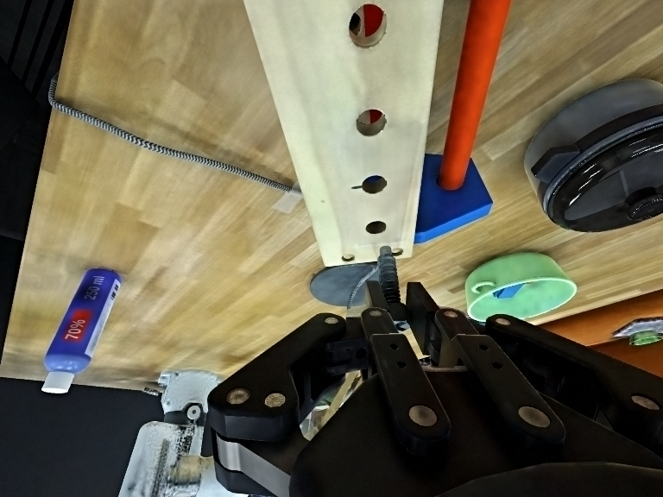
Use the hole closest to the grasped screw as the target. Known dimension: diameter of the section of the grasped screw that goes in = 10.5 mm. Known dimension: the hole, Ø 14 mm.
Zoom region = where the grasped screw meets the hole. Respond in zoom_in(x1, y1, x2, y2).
zoom_in(310, 170, 450, 310)
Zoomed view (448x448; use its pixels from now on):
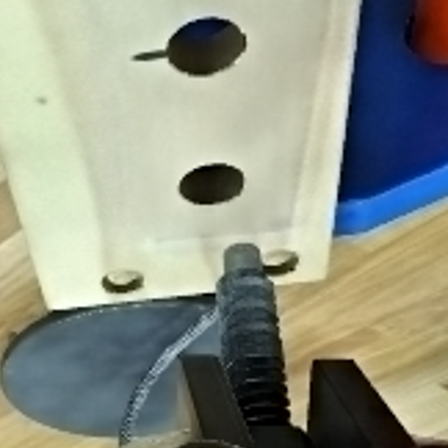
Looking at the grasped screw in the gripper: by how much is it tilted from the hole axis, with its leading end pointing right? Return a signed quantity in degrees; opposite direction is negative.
3.0
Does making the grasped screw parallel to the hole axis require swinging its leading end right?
no
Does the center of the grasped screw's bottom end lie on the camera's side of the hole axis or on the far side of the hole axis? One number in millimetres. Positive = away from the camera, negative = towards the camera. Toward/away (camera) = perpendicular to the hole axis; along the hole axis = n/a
-6
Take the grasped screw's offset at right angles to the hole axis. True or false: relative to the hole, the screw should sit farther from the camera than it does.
True
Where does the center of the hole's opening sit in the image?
(212, 185)
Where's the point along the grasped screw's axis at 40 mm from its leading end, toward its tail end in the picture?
(261, 440)
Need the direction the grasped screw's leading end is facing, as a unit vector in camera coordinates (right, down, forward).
[0.01, -0.81, 0.58]
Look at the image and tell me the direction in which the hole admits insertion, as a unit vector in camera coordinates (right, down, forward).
[-0.04, -0.81, 0.58]
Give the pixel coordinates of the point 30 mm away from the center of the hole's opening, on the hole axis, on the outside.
(231, 304)
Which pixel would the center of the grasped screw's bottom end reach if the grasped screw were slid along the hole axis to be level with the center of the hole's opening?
(226, 165)
